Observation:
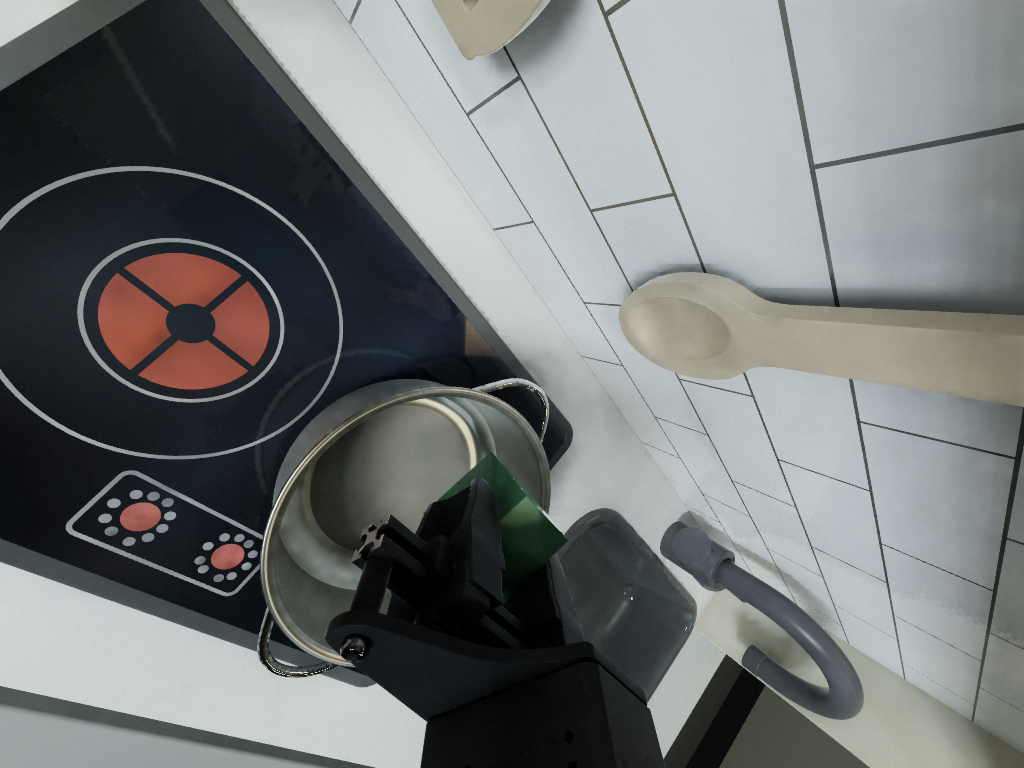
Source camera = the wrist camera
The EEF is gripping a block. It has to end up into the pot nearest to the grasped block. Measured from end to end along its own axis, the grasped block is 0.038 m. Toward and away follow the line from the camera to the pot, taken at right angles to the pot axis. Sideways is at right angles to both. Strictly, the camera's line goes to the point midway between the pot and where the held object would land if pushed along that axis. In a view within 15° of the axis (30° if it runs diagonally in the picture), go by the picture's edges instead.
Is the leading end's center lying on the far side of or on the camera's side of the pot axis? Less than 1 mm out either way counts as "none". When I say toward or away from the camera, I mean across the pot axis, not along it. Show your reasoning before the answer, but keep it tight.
Leading end at (477, 501), pot at (433, 531)
Gap along the axis ≈ 6.2 mm
Pushed straight in, it lands at (470, 494)
Its miss has a component of 0.8 px towards the camera
Scale that way ≈ 1.9 px/mm
Offset = 0.8 / 1.9 = 0.4 mm
=> none
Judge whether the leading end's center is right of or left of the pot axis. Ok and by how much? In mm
Right, 20.9 mm
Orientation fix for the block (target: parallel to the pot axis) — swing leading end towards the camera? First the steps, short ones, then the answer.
If it were straight, the block would be seen about 39° from end-on
It's seen about 33° from end-on
Its back end leans 39 - 33 = 6° towards the camera, so its leading end points away from the camera
=> Yes
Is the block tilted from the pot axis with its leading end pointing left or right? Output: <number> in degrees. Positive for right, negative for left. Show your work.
Leading end at (477, 501)
30 mm back along its center line: (500, 543)
If it were straight, that would be at (516, 538)
The difference has a component of 14.8 px left
At about 2.95 px/mm, that's 14.8 / 2.95 = 5.0 mm
Its back end leans asin(5.0 / 30) = 10° that way, so its leading end points right
=> 10
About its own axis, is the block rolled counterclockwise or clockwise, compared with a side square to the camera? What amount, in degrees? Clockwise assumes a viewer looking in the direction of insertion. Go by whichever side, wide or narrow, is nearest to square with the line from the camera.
Counterclockwise, 14 degrees
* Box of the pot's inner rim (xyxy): [271, 395, 546, 661]
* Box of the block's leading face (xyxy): [423, 450, 527, 549]
